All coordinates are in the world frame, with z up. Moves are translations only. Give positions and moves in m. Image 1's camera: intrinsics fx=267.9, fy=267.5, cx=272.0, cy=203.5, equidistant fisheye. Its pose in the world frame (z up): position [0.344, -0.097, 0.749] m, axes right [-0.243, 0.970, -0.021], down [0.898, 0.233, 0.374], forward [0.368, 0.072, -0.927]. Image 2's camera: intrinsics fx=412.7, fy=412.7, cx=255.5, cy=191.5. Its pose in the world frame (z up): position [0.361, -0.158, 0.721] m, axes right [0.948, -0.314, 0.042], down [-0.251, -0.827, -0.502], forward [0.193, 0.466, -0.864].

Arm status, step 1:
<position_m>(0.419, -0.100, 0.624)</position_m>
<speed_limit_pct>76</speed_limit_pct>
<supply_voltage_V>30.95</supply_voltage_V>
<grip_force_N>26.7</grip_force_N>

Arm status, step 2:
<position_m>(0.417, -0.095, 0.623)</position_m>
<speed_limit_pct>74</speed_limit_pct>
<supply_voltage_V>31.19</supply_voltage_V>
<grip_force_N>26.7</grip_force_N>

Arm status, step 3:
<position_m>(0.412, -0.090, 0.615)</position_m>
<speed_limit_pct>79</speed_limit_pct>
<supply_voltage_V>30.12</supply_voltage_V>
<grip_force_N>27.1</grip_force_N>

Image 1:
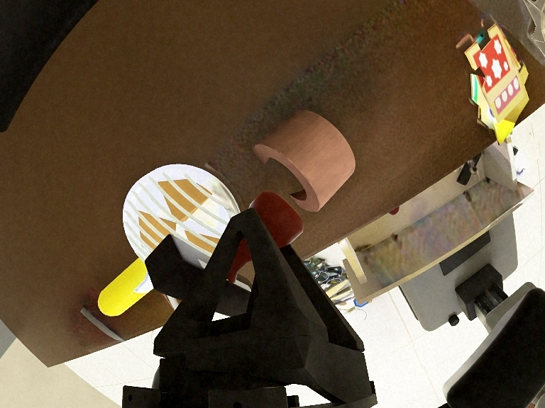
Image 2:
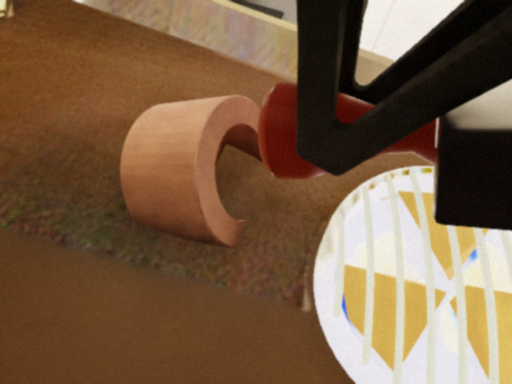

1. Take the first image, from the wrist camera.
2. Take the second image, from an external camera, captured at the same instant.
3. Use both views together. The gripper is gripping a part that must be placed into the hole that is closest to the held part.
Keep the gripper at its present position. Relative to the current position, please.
(0.000, 0.000, 0.000)
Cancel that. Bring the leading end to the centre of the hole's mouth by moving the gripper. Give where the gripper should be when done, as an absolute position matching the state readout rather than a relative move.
(0.402, -0.095, 0.601)
